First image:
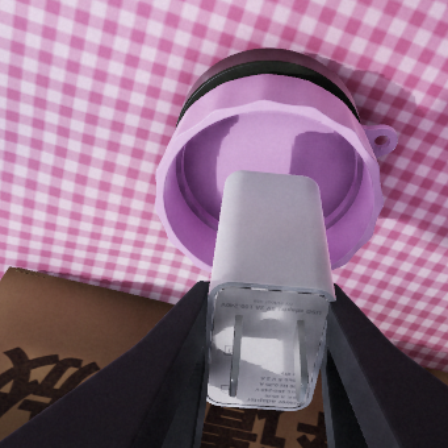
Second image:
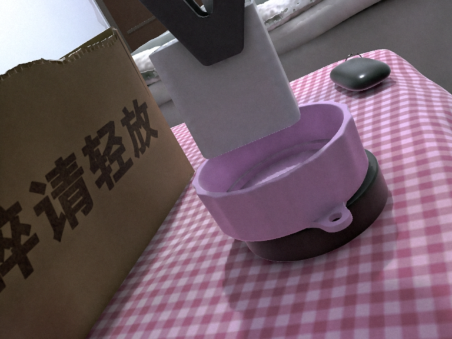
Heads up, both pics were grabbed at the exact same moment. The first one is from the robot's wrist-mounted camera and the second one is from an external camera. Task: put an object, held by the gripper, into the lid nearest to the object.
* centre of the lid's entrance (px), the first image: (268, 205)
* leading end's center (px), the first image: (266, 229)
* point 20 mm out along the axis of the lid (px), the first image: (267, 249)
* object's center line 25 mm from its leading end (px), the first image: (265, 291)
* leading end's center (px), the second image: (252, 131)
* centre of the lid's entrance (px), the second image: (267, 145)
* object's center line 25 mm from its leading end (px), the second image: (224, 74)
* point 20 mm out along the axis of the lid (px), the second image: (245, 101)
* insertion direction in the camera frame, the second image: [0.45, 0.82, 0.35]
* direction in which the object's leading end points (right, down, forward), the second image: [0.44, 0.82, 0.36]
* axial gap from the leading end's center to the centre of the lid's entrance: 7.7 mm
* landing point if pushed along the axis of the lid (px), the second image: (260, 147)
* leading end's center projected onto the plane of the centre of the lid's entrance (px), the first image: (266, 213)

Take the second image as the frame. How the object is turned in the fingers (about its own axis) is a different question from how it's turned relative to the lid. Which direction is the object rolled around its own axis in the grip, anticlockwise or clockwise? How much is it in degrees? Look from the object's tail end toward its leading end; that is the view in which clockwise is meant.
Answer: clockwise, 5.6°

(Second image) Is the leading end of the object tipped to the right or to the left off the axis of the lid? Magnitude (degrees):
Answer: left, 1.1°

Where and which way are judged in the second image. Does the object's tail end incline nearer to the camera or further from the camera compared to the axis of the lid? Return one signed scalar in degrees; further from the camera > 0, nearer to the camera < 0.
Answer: -0.5

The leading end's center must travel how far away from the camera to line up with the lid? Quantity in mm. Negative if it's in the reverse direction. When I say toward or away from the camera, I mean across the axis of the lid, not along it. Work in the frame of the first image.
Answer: -2.9
